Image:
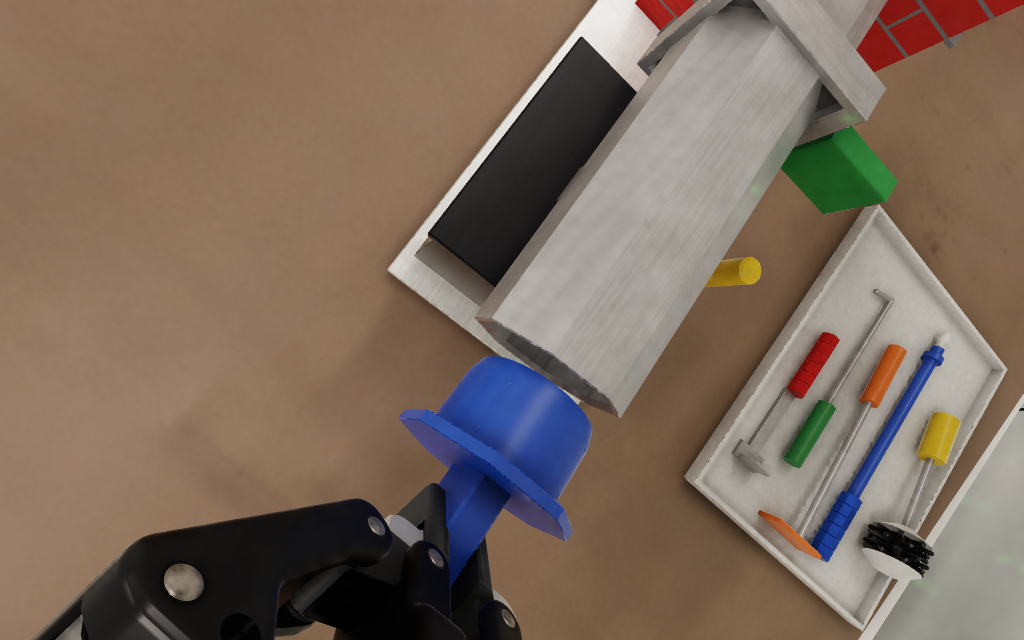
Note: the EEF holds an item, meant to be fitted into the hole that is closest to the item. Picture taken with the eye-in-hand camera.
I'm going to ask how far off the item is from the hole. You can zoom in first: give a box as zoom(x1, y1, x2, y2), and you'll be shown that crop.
zoom(370, 260, 730, 620)
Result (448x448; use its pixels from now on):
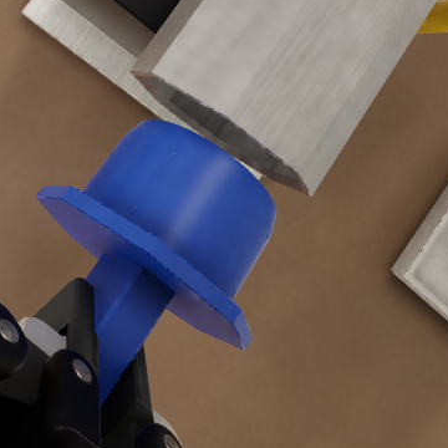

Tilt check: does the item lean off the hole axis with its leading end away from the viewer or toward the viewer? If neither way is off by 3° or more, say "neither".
away

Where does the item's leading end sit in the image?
(205, 171)

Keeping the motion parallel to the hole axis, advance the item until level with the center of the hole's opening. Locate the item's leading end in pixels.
(227, 139)

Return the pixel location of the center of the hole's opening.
(218, 132)

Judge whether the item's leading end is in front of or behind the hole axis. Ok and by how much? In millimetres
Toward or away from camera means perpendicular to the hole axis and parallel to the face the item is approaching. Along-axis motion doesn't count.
Can't tell exactly from this view: somewhere between 6 mm in front and 6 mm behind. A closer look or another angle would help.

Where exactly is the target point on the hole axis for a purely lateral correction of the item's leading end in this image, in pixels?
(195, 164)

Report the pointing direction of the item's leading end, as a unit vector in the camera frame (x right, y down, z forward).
[0.56, -0.73, 0.40]
